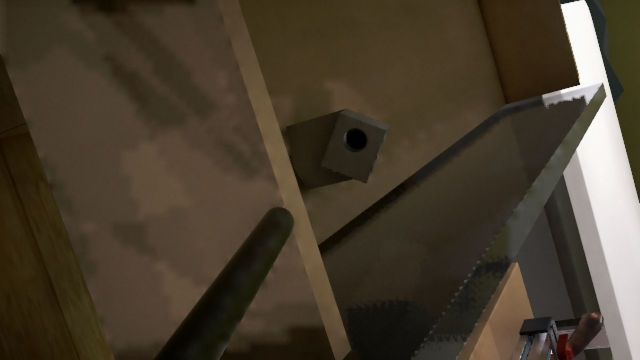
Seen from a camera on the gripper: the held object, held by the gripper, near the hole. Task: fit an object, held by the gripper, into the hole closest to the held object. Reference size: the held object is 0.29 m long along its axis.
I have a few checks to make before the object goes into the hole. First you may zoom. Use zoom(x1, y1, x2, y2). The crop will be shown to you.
zoom(220, 120, 390, 290)
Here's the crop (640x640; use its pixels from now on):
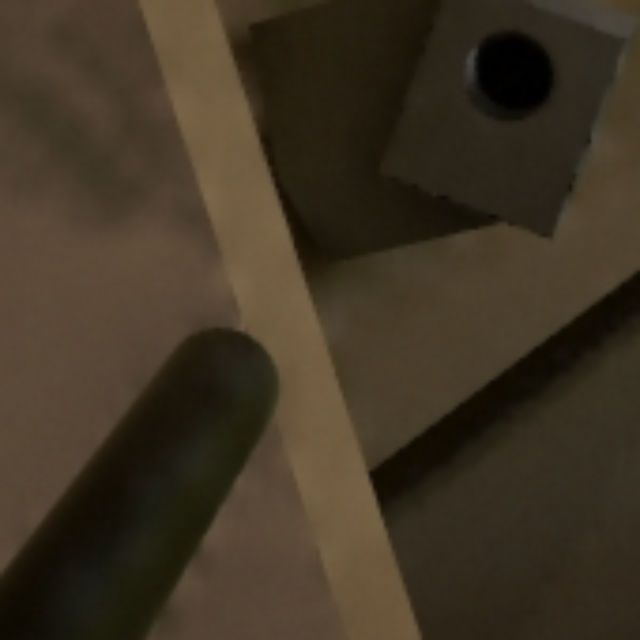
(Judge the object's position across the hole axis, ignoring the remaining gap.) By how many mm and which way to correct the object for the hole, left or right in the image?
1.8 mm right
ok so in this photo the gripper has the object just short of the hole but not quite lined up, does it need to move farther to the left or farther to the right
farther to the right
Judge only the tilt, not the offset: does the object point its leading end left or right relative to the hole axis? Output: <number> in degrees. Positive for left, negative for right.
3
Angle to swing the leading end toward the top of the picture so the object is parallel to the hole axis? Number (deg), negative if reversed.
-1
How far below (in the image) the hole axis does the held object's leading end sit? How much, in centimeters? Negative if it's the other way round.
0.26
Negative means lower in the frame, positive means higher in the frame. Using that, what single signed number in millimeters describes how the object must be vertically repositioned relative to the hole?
+2.6 mm
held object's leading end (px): [221, 385]
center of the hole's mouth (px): [508, 76]
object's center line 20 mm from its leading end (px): [172, 458]
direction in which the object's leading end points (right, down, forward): [0.12, -0.21, 0.97]
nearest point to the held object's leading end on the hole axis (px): [242, 356]
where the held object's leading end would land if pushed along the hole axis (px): [496, 93]
